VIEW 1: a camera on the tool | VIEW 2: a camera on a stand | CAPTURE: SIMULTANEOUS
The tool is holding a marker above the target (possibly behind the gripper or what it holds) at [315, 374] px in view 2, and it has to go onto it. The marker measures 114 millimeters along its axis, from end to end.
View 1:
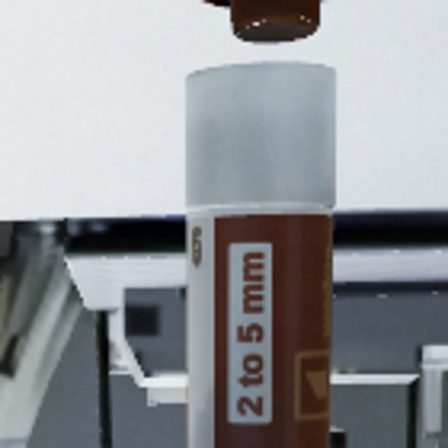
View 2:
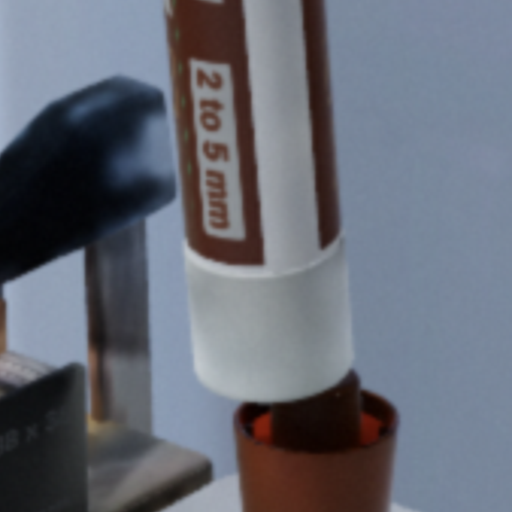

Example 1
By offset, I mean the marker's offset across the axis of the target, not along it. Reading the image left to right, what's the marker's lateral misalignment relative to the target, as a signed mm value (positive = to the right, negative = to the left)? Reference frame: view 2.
-5 mm

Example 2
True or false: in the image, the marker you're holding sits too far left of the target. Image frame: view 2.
True

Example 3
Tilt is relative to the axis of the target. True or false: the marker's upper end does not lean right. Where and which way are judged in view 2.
true

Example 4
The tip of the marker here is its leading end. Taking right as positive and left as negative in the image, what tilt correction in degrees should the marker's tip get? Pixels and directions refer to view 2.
-4°

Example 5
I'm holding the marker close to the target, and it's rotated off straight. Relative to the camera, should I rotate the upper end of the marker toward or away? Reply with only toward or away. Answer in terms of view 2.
away

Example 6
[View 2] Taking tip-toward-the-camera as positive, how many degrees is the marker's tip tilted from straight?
-4 degrees

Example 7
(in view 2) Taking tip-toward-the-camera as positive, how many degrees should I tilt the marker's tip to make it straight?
4 degrees

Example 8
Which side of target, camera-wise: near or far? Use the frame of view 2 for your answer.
Near.

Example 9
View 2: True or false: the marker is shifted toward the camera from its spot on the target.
True
